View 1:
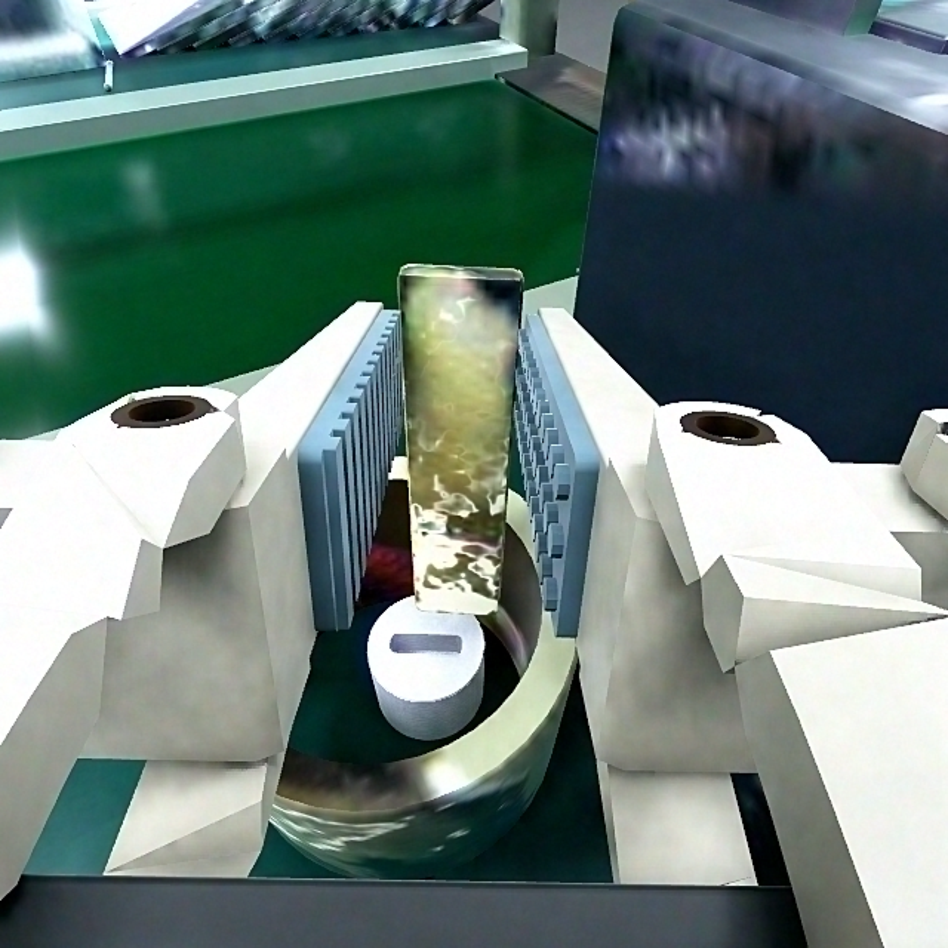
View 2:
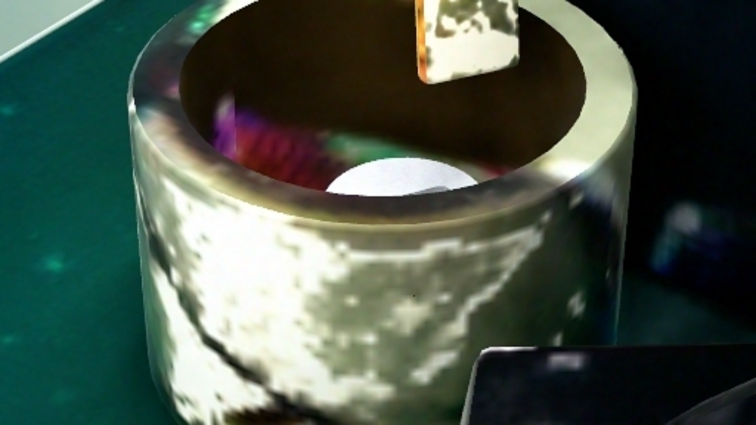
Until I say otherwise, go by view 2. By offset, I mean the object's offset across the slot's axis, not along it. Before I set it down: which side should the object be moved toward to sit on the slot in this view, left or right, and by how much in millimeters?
Left, 11.4 millimeters
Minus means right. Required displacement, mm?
11.4 mm
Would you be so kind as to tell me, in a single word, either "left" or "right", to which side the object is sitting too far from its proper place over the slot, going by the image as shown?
right
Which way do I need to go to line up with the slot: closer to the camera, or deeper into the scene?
Deeper into the scene.
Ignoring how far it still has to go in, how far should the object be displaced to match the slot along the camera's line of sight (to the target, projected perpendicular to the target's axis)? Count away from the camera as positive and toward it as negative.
+1.9 mm
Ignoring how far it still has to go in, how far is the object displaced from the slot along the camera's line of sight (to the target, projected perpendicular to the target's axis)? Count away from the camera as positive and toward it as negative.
-1.9 mm
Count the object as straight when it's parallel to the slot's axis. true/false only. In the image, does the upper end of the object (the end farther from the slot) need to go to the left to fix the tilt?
false
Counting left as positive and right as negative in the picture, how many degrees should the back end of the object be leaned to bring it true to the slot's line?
-3°
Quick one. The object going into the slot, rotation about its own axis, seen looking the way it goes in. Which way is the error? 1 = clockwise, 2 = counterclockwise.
1
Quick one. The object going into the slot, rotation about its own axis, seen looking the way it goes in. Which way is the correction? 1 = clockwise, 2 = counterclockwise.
2
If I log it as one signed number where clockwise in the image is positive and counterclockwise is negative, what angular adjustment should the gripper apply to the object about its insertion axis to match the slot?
-2°
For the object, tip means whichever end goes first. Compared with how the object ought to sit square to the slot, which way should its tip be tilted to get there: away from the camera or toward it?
Away from the camera
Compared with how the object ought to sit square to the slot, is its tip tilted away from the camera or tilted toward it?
Toward it
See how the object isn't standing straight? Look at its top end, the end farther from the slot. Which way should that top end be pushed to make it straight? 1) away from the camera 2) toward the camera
2
